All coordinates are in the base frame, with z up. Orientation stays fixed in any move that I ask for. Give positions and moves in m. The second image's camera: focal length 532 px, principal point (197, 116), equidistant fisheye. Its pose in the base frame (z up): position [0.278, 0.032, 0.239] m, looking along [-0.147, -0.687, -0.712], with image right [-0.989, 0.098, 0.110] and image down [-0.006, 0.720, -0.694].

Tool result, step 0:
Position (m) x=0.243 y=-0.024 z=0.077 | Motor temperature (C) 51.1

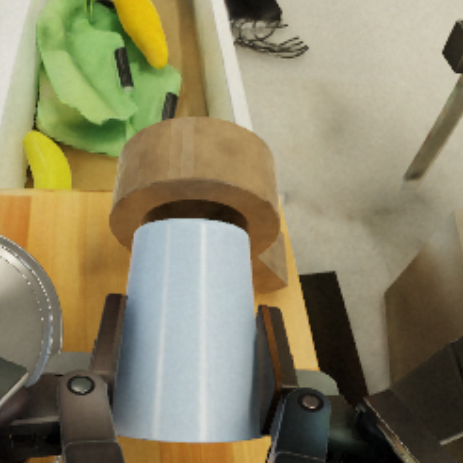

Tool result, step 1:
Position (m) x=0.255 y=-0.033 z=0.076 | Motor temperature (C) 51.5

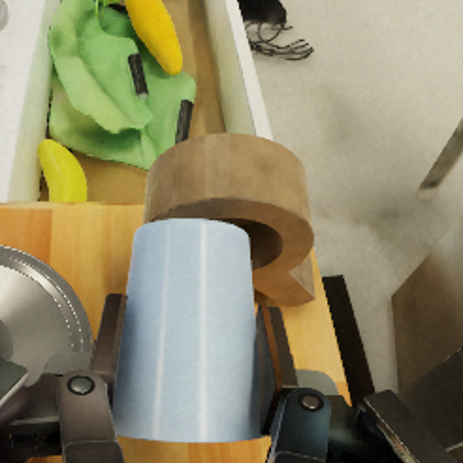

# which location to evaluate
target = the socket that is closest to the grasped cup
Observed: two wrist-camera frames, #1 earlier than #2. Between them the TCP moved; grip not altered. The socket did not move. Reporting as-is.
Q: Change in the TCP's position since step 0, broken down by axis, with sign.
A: x=0.012 y=-0.009 z=-0.001
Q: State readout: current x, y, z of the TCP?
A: x=0.255 y=-0.033 z=0.076
